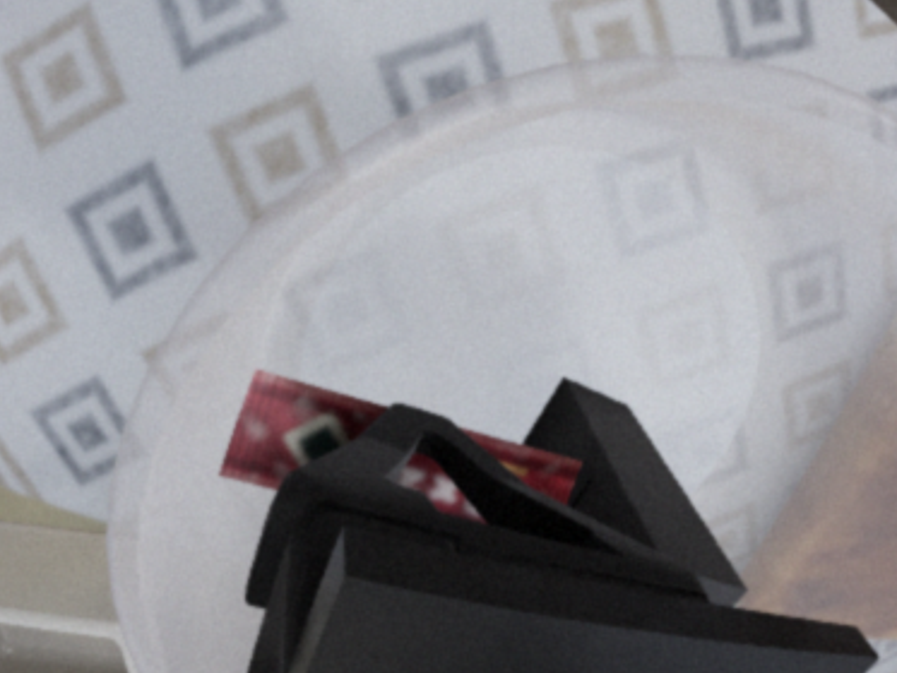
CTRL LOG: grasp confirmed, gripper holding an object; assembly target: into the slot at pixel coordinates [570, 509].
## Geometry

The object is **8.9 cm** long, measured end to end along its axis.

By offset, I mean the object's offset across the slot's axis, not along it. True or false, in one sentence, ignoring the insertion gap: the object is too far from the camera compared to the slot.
False, it is not too far from the camera.

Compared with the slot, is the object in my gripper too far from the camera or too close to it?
It's too close to the camera.

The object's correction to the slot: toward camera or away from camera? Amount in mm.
Away from camera, 11 mm.

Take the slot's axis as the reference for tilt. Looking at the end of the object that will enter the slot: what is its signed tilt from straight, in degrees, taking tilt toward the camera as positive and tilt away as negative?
-2°

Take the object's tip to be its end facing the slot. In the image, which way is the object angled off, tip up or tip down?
Tip up

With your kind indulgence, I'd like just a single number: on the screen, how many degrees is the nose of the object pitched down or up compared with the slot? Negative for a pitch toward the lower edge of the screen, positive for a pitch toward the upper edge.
+5°

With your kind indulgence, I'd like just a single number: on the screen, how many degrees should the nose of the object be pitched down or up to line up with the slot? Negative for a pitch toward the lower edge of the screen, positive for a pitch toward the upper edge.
-5°
